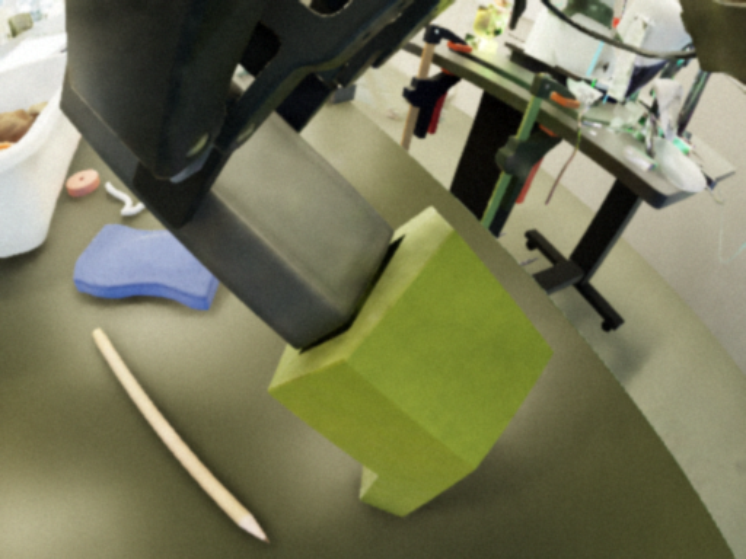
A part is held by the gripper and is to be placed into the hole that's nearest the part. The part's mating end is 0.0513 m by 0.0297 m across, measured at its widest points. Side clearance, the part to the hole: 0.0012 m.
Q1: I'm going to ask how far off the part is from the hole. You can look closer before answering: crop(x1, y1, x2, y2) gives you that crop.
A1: crop(160, 120, 530, 490)
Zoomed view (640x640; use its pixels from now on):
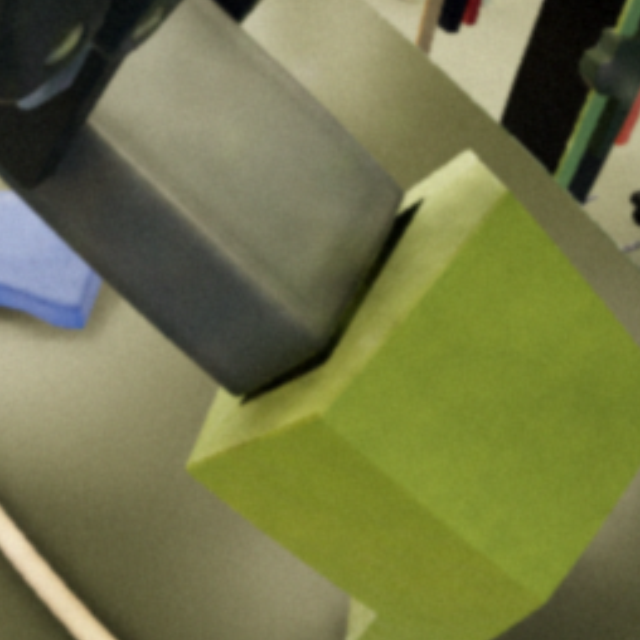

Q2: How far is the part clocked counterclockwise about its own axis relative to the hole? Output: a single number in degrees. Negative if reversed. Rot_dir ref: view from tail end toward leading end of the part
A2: 2.7

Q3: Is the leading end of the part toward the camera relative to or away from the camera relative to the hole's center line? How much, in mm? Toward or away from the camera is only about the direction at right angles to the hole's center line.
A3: Hard to tell from this view: probably between 8.0 mm toward and 3.0 mm away. I'd look again from closer, or from another side.

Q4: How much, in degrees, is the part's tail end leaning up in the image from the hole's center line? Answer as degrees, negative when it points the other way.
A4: -0.8
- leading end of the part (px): x=329, y=294
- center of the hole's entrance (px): x=335, y=297
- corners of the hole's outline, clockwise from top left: x=340, y=254, x=427, y=194, x=327, y=362, x=235, y=409
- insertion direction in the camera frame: [0.69, 0.69, 0.23]
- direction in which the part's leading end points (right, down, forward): [0.69, 0.68, 0.25]
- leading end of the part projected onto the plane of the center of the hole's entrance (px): x=336, y=301
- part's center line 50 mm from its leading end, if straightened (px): x=151, y=118
